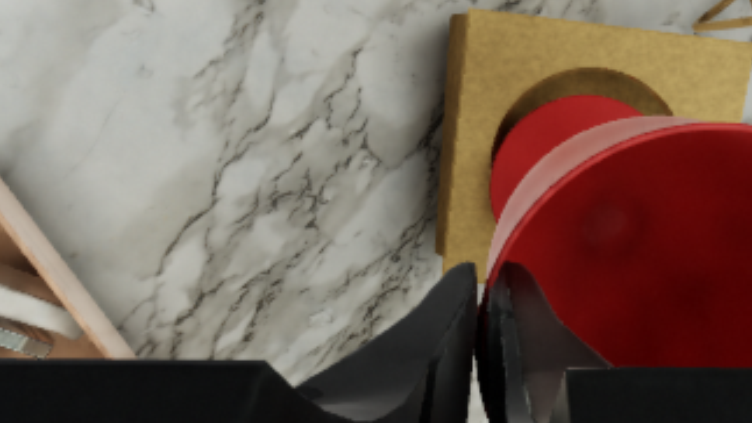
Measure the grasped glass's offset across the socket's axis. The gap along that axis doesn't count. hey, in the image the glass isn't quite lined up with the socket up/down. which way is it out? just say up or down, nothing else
down
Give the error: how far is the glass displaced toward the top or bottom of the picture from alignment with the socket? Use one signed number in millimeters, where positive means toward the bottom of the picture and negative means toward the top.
+8 mm
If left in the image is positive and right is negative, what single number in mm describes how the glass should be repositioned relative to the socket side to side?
-3 mm
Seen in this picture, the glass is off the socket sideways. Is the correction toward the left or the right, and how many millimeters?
Toward the right, 3 mm
